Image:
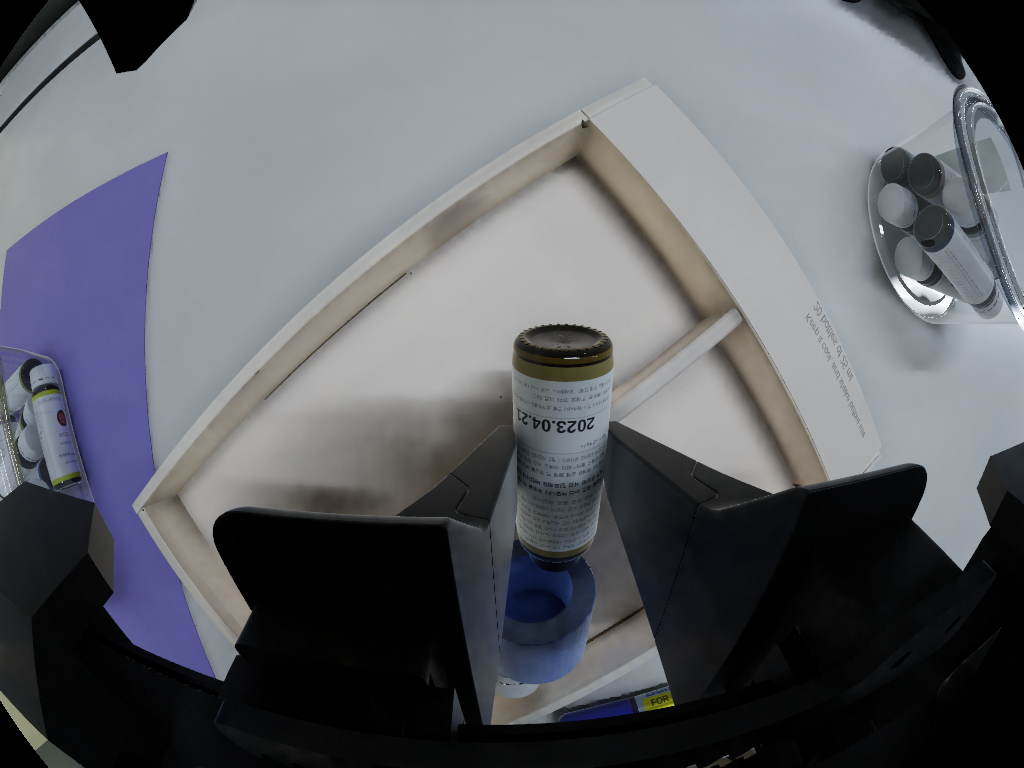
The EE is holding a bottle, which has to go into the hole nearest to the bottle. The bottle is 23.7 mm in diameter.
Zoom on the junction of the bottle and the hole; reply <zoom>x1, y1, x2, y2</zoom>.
<zoom>230, 170, 740, 680</zoom>
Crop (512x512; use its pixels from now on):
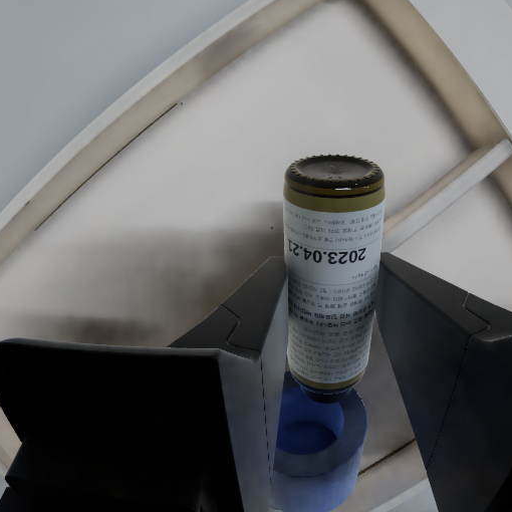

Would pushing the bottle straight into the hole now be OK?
No. Swing the bottle's back end 2° left and 9° towards the camera, pivoting on its leading end. Shift the bottle 7.5 mm left and 10.5 mm towards the camera. Then guide it straight in.
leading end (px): (326, 384)
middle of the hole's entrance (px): (303, 419)
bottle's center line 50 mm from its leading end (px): (332, 244)
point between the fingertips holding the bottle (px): (322, 273)
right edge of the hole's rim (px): (343, 417)
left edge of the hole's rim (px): (262, 419)
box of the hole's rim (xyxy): [262, 386, 343, 454]
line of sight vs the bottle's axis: 42°
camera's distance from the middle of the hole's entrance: 13.1 cm
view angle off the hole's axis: 29°
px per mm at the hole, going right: 3.3
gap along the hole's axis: 3.3 mm
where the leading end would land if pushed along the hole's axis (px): (326, 389)
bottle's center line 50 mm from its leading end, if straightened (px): (326, 262)
